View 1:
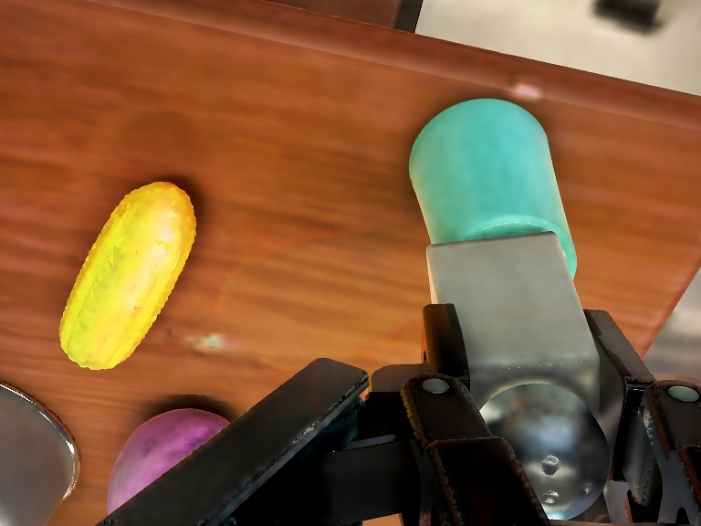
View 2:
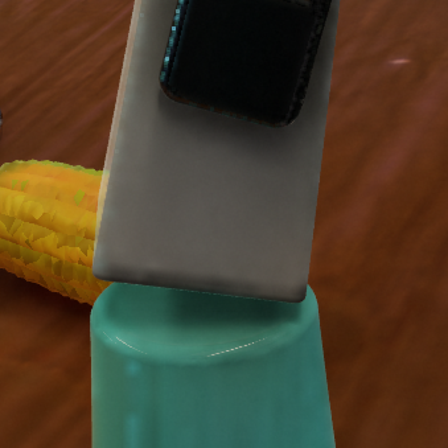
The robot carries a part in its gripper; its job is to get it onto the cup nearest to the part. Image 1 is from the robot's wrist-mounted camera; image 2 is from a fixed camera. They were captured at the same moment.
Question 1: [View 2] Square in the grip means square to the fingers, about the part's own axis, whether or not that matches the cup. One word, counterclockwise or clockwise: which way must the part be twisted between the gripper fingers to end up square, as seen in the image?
clockwise

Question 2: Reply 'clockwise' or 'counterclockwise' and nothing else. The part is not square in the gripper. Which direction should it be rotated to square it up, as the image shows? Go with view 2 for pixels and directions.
clockwise

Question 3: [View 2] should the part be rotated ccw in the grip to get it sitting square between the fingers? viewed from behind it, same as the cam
no

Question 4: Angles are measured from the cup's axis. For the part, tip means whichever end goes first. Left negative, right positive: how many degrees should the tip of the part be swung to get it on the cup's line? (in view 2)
11.6°

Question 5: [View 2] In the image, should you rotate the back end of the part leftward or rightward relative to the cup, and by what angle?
Leftward, 11.6°

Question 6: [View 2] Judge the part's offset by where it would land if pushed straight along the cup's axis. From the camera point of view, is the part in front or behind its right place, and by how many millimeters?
Behind, 6 mm

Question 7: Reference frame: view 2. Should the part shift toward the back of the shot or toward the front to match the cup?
Toward the front

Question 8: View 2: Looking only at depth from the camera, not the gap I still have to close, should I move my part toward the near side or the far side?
Toward the near side.
